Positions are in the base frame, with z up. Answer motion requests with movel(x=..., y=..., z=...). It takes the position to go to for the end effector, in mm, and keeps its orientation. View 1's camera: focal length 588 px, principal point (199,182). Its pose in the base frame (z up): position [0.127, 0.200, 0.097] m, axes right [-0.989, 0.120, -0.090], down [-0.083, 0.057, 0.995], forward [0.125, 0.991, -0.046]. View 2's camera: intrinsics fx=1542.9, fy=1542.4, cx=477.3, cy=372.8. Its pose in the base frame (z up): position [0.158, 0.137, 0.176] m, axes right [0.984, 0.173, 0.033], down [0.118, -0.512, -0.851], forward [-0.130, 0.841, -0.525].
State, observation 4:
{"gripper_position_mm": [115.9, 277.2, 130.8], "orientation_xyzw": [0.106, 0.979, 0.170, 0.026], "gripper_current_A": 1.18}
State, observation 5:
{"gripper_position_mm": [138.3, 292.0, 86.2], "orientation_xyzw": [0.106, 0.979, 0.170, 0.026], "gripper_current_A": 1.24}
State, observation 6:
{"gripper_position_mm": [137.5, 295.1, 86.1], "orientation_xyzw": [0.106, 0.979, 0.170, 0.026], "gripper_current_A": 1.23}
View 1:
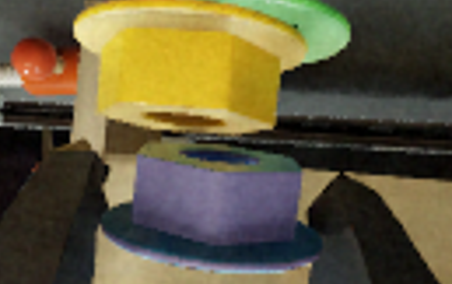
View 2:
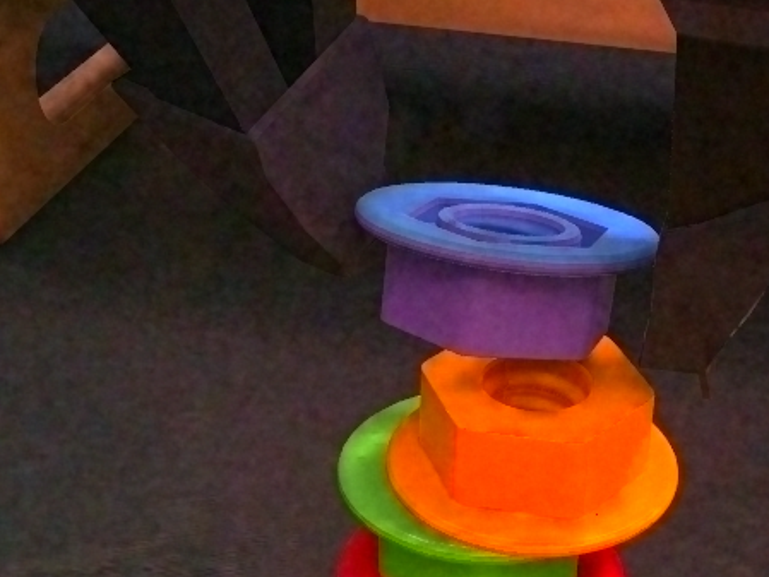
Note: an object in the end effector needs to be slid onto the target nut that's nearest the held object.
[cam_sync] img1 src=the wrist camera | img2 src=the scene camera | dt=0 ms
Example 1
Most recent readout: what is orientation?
[0.106, 0.979, 0.170, 0.026]
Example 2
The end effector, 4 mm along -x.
movel(x=133.5, y=295.1, z=86.1)
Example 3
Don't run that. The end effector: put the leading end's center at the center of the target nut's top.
movel(x=143.0, y=291.7, z=81.7)
